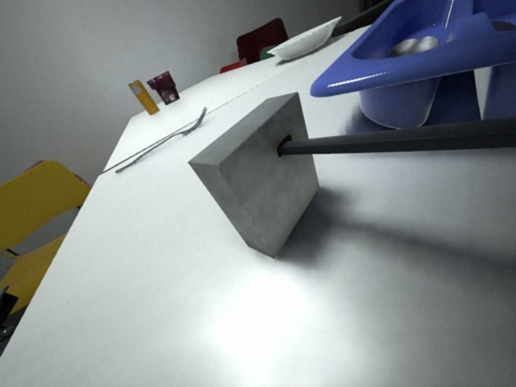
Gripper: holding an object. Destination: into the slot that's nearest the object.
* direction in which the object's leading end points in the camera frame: [-0.71, -0.11, 0.69]
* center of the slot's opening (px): (284, 145)
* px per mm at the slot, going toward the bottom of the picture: 2.4
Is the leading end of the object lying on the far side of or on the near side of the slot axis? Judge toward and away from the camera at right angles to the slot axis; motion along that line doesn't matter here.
near side
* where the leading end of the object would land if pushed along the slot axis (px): (282, 147)
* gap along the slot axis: 1.4 mm
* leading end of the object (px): (284, 147)
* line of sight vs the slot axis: 56°
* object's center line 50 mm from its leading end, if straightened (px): (458, 147)
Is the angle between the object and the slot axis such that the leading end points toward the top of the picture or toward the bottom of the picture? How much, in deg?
down, 4°
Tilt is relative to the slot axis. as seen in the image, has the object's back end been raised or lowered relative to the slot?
it's been raised.
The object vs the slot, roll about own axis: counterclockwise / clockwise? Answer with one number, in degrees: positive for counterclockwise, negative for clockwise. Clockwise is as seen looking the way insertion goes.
-16
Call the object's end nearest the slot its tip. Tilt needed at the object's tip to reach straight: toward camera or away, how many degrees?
Toward, 2°
